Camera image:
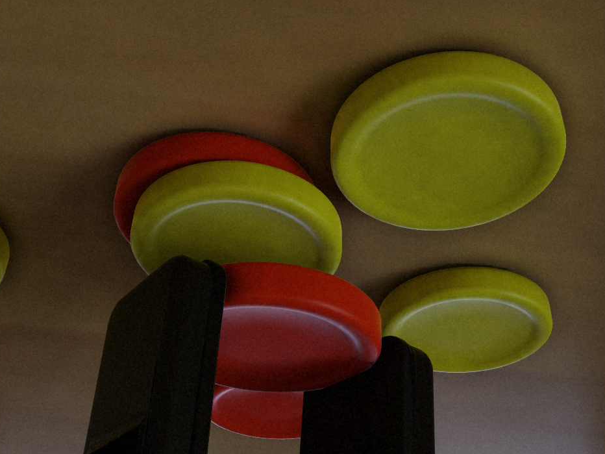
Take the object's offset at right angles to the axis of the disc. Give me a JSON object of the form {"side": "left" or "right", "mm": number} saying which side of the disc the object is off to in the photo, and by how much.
{"side": "right", "mm": 5}
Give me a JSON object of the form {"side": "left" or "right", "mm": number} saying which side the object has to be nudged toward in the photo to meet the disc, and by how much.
{"side": "left", "mm": 5}
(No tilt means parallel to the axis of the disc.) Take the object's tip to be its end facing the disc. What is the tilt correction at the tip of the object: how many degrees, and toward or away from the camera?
3.6° away from the camera
